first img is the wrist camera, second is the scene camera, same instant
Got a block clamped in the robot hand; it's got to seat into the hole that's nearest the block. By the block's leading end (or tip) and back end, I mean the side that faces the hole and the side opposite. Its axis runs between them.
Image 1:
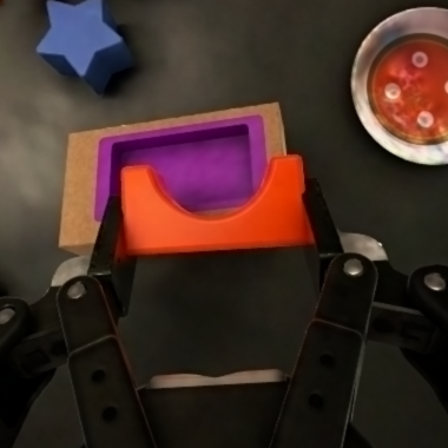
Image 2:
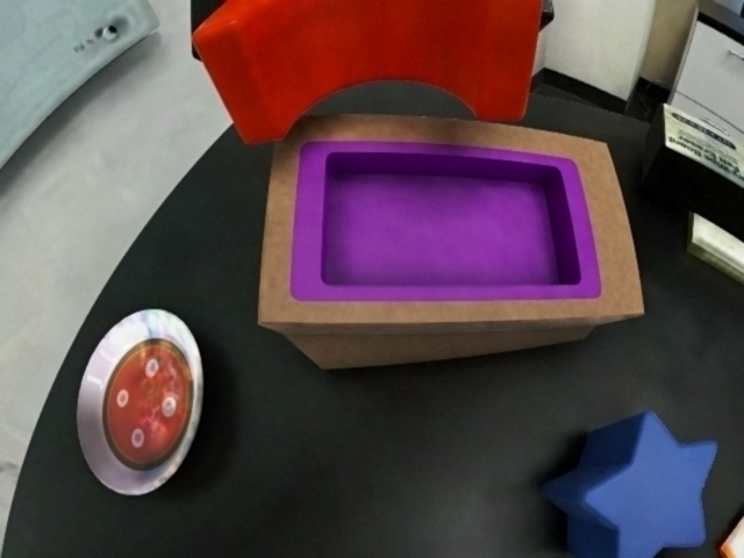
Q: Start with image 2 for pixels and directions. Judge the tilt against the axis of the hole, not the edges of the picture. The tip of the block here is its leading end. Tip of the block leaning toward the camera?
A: Yes
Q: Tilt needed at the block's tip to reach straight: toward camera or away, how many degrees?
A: Away, 10°
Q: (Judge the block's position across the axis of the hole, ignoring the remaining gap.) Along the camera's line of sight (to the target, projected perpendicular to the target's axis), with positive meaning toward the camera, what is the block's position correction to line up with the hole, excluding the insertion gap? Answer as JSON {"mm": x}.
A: {"mm": 18.3}
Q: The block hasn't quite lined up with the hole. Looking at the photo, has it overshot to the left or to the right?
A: It has overshot to the left.
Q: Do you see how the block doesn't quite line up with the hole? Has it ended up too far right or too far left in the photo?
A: It's ended up too far left.
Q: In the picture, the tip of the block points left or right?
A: right
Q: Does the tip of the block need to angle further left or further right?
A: Further left
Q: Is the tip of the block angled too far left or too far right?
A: Too far right
